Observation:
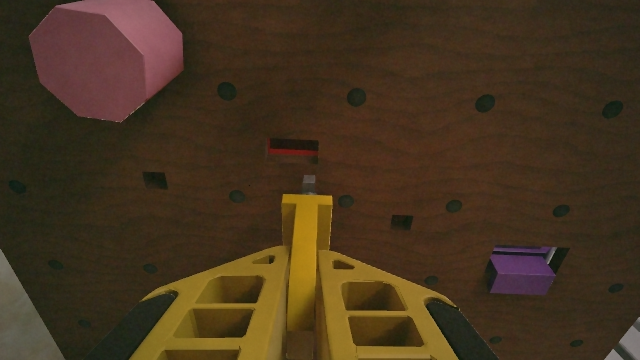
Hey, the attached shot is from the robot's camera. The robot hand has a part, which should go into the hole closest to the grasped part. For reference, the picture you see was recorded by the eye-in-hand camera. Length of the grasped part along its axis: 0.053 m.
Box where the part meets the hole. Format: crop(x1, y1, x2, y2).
crop(130, 50, 440, 360)
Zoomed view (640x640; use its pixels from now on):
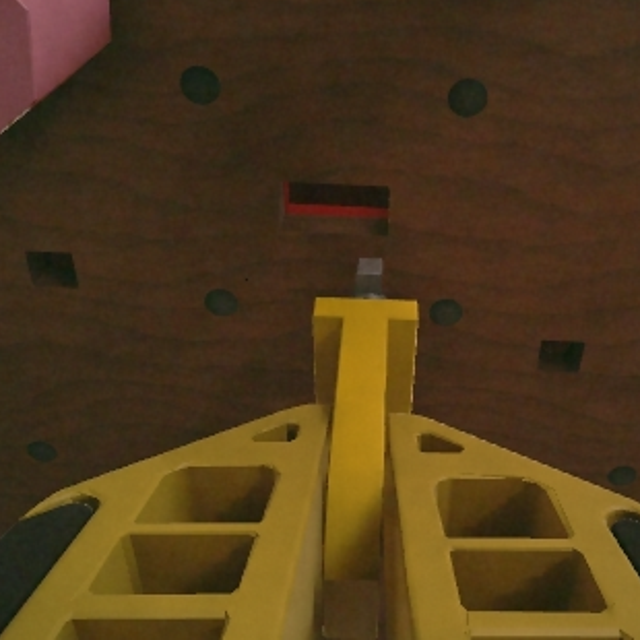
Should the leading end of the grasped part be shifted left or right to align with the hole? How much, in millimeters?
Left, 7 mm
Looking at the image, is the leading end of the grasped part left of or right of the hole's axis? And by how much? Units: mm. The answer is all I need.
Right, 7 mm
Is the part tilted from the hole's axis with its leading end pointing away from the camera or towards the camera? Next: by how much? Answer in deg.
Towards, 3.8°
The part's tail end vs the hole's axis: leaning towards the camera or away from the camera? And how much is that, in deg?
Away, 3.8°
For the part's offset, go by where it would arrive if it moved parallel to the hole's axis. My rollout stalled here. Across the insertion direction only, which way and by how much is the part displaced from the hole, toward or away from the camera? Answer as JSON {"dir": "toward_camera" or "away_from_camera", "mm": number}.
{"dir": "away_from_camera", "mm": 10}
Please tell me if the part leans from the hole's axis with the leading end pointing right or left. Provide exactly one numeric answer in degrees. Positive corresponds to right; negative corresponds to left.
-0.6
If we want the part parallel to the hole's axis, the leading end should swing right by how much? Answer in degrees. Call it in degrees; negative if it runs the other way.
0.6
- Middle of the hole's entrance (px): (334, 208)
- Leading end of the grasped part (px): (369, 297)
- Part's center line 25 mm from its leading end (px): (362, 414)
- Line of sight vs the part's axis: 39.4°
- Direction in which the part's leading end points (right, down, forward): [0.01, -0.60, 0.80]
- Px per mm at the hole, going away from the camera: 5.3
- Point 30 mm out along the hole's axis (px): (316, 319)
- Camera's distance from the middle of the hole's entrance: 12.6 cm
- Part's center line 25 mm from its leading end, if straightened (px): (361, 405)
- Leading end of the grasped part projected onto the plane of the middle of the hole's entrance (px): (371, 265)
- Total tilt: 3.9°
